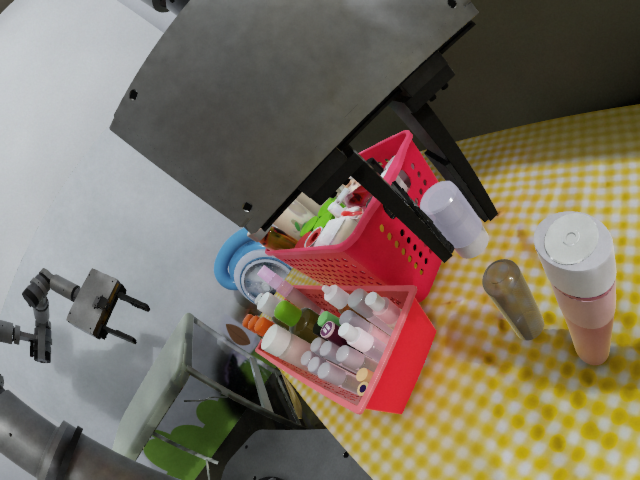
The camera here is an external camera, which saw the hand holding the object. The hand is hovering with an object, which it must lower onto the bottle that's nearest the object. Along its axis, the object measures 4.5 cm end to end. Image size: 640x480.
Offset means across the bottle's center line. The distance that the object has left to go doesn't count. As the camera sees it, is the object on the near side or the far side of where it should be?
the far side
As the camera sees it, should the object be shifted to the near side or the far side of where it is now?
the near side
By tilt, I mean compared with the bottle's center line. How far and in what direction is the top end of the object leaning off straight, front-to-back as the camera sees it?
2° toward the camera
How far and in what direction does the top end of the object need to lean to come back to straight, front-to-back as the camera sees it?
2° away from the camera
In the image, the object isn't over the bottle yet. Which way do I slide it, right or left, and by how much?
Right, 3 mm
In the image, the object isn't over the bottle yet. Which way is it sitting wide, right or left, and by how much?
Left, 3 mm
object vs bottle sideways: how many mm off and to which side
3 mm, left
